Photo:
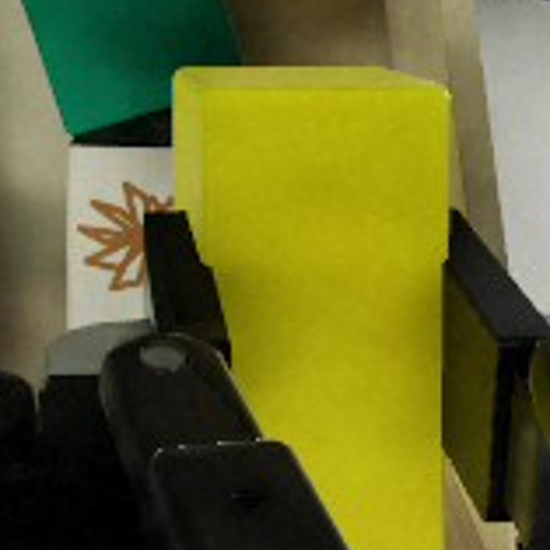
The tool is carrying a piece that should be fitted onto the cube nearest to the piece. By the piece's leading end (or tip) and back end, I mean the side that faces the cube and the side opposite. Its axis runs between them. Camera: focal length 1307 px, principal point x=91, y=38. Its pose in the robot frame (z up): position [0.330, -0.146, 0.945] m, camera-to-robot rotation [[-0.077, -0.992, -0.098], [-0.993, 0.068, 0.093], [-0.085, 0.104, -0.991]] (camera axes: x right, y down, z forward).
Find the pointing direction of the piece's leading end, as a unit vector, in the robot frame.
[-0.04, 0.10, -0.99]
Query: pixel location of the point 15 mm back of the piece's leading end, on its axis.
x=297, y=311
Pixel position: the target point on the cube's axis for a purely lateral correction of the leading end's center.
x=161, y=278
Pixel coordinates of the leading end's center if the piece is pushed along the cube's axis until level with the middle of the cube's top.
x=272, y=247
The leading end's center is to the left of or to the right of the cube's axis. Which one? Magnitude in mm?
16.1 mm right
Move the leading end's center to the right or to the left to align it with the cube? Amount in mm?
16.1 mm left
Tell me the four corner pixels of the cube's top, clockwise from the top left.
x=65, y=142, x=270, y=147, x=264, y=347, x=63, y=338
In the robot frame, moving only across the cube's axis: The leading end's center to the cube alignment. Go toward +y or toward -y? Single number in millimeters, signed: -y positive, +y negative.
-16.1
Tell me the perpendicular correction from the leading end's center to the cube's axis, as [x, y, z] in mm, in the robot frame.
[1.3, 16.1, 0.0]
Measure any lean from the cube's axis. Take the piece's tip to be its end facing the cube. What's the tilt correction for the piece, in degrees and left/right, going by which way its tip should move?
6° right
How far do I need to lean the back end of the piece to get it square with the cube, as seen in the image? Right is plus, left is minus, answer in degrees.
-6°
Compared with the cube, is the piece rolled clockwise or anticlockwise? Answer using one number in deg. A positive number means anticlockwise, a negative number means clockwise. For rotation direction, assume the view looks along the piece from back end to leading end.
1
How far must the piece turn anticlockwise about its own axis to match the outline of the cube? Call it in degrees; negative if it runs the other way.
-1
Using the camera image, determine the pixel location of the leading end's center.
x=279, y=282
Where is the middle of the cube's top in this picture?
x=165, y=244
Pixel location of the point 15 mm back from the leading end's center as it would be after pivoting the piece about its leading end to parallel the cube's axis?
x=285, y=316
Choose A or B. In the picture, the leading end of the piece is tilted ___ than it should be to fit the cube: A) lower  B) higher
A
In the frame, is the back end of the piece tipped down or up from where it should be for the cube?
up
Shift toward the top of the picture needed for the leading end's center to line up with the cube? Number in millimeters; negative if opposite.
0.1
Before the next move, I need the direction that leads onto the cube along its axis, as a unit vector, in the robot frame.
[0.00, 0.00, -1.00]
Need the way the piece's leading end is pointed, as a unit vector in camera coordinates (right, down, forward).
[-0.02, -0.06, 1.00]
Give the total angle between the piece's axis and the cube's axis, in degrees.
6
